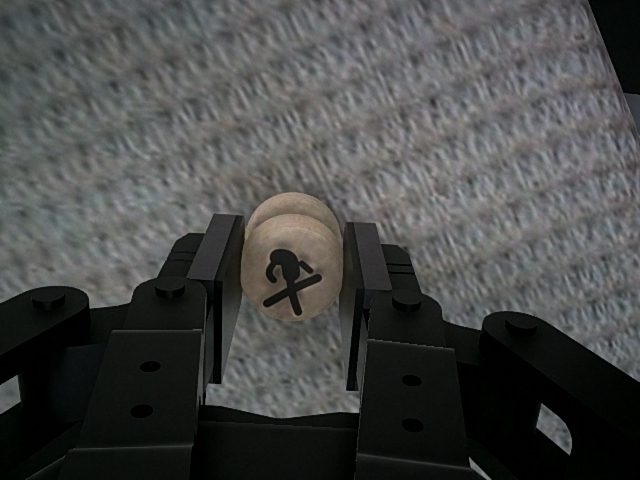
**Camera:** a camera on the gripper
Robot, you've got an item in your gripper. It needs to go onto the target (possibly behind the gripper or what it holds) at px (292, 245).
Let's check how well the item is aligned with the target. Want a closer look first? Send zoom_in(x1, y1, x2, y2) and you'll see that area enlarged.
zoom_in(160, 160, 340, 340)
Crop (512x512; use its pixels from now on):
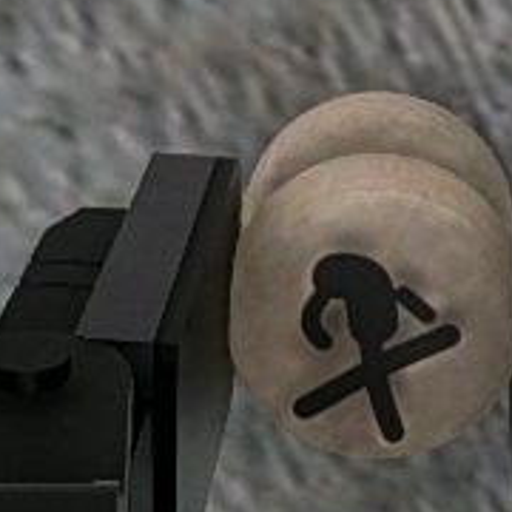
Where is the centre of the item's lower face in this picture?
[378, 279]
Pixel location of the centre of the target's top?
[377, 243]
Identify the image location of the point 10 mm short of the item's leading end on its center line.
[374, 330]
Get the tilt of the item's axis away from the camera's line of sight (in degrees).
24°
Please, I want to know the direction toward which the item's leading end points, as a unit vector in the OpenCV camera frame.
[-0.01, -0.38, 0.92]
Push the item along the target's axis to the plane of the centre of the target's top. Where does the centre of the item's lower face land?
[380, 247]
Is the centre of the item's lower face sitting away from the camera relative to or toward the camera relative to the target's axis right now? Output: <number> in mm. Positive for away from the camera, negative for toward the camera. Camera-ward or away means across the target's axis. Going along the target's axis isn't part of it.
0.3
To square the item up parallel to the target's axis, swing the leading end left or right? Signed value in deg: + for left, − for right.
0
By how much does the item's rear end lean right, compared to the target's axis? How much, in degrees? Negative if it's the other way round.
0
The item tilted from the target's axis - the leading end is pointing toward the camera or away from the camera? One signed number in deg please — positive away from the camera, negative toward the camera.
-7
